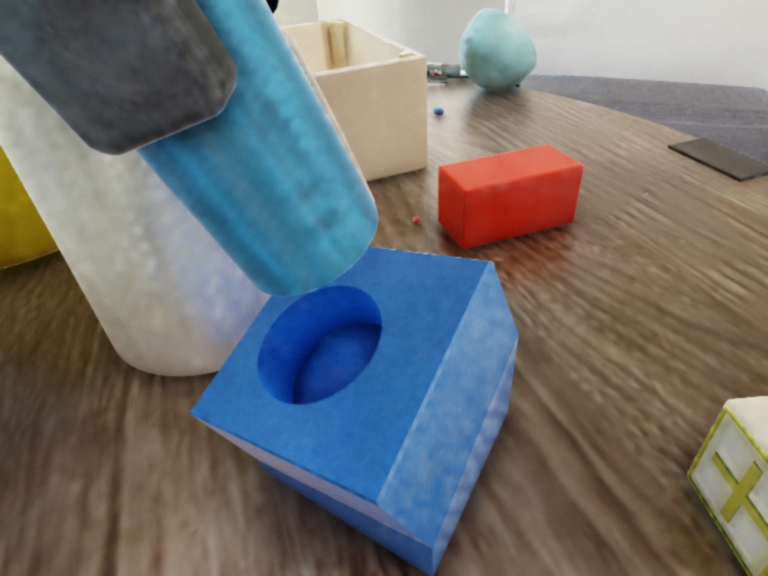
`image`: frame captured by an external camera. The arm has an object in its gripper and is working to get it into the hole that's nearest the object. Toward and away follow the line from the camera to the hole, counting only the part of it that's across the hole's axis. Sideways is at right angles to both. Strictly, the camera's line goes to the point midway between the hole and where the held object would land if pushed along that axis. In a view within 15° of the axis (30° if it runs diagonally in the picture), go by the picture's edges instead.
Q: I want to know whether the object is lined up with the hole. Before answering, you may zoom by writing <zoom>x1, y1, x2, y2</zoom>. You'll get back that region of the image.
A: <zoom>180, 50, 580, 450</zoom>
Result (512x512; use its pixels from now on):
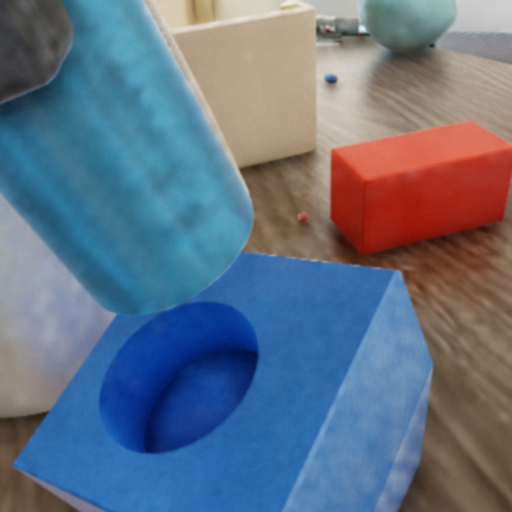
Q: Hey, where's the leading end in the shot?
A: [171, 245]
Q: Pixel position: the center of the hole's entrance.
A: [176, 371]
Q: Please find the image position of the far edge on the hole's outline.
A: [143, 325]
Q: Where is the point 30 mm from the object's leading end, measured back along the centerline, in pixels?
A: [58, 84]
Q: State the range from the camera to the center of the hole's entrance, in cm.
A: 11.9 cm
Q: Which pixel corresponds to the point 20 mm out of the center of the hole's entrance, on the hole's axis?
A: [117, 305]
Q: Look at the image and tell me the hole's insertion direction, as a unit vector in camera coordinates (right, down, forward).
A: [0.38, 0.61, 0.70]
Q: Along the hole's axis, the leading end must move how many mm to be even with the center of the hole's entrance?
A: 23 mm
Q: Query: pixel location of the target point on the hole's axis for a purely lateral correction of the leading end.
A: [107, 293]
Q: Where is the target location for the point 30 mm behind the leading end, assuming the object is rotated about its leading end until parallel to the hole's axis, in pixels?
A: [59, 87]
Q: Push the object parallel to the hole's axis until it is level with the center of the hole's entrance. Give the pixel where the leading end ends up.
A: [230, 329]
